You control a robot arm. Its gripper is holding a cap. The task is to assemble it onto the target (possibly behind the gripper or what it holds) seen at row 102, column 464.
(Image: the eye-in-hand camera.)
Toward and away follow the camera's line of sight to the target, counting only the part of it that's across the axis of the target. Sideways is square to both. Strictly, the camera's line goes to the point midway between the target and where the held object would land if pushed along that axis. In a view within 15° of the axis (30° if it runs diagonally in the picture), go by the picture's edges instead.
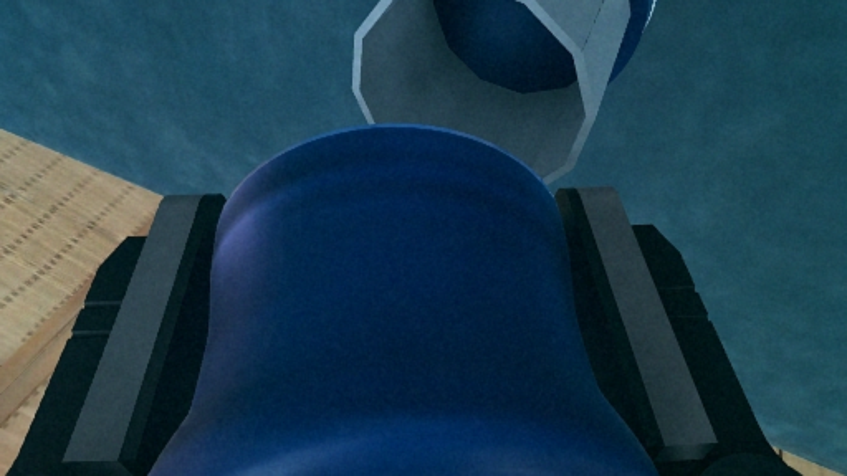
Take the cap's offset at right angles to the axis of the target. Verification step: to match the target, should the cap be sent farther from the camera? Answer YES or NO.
NO

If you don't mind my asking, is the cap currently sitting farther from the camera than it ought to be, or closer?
farther

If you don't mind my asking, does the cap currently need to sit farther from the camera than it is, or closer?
closer

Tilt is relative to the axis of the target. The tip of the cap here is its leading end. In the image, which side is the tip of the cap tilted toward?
Left
